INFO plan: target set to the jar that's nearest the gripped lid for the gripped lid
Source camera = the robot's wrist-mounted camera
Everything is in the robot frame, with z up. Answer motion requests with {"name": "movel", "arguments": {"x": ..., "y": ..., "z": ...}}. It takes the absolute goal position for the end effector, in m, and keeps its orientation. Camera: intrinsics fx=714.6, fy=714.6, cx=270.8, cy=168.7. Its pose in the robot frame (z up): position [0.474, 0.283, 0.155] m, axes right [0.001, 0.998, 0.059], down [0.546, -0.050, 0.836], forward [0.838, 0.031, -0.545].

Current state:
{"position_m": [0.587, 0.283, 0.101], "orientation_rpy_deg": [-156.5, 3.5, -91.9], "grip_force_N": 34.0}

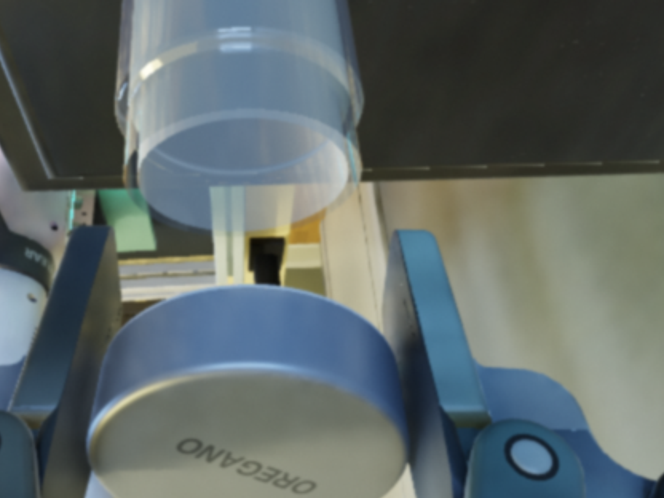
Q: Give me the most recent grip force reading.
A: 34.0 N

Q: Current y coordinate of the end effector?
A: 0.283 m

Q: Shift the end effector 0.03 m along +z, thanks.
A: {"name": "movel", "arguments": {"x": 0.587, "y": 0.283, "z": 0.131}}

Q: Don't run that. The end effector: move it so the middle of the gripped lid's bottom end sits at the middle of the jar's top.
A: {"name": "movel", "arguments": {"x": 0.579, "y": 0.283, "z": 0.058}}
